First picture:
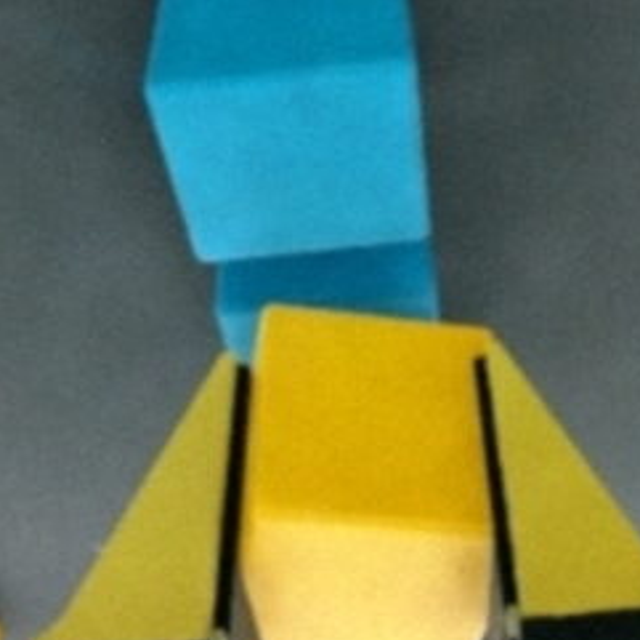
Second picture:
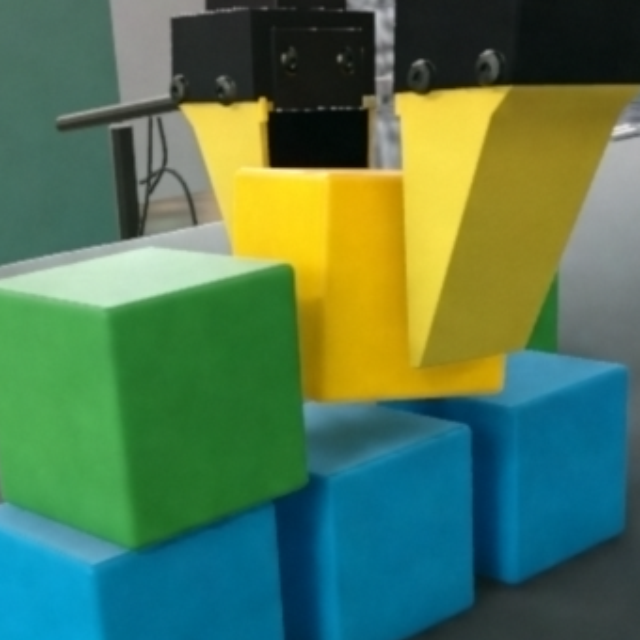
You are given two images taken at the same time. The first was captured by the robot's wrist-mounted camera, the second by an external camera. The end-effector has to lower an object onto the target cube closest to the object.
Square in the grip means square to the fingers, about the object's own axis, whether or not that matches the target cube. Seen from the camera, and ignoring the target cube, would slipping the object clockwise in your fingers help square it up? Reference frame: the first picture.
No

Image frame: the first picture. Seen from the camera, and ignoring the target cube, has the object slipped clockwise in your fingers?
Yes

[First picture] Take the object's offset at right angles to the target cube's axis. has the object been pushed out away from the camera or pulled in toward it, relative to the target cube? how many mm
pulled in toward the camera, 4.1 mm

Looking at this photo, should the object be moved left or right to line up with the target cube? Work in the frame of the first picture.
It should be moved left.

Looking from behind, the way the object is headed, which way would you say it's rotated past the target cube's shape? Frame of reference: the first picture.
Clockwise.

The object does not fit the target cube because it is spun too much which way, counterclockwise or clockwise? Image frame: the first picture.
clockwise

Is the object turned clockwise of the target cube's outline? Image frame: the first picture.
Yes.

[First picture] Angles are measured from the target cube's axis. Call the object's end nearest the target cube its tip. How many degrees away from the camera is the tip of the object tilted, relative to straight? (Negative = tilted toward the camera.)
8°

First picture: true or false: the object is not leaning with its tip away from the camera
false

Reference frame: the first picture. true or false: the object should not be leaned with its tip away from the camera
true
